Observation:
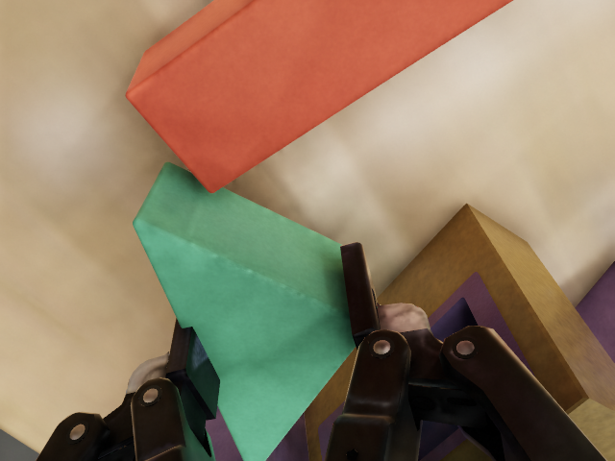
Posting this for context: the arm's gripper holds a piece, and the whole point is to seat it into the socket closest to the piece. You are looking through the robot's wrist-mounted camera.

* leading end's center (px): [309, 366]
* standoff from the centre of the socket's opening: 36 mm

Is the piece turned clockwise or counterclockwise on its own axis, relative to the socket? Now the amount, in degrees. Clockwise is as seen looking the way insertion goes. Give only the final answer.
0 deg
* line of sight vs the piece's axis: 71 deg
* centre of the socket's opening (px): [406, 408]
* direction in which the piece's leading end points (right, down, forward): [0.87, 0.43, 0.23]
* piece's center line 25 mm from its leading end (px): [241, 337]

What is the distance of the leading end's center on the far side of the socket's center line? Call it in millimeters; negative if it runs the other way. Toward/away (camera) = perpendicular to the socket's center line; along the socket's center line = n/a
9
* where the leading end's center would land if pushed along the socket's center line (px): [390, 401]

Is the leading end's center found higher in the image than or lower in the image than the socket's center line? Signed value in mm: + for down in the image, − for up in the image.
0

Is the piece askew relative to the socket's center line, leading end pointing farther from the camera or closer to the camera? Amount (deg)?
10 deg closer

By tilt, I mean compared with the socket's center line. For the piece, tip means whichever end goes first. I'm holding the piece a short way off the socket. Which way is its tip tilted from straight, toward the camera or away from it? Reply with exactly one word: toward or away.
toward
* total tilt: 10 deg
